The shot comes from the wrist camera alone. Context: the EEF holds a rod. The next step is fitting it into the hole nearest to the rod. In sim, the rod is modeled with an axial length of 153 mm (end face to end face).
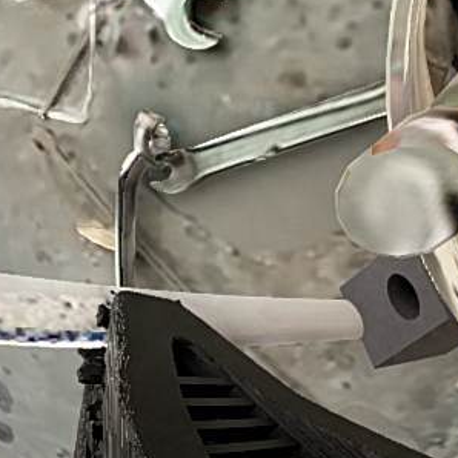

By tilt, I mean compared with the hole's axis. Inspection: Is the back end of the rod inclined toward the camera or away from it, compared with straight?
The back end is inclined 10° toward the camera.

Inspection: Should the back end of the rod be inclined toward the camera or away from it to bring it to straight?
The back end should be inclined 10° away from the camera.

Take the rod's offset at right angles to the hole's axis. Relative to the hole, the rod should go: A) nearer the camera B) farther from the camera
A

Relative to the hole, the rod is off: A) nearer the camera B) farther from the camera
B

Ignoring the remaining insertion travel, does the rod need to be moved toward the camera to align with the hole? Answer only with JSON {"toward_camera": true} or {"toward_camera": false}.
{"toward_camera": true}

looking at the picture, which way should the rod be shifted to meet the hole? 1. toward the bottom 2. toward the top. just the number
2

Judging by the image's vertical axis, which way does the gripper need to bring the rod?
Up

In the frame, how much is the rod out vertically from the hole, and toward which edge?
6 mm, toward the bottom edge

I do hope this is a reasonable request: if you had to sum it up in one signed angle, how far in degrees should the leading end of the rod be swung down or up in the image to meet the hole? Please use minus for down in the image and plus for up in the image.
+2°
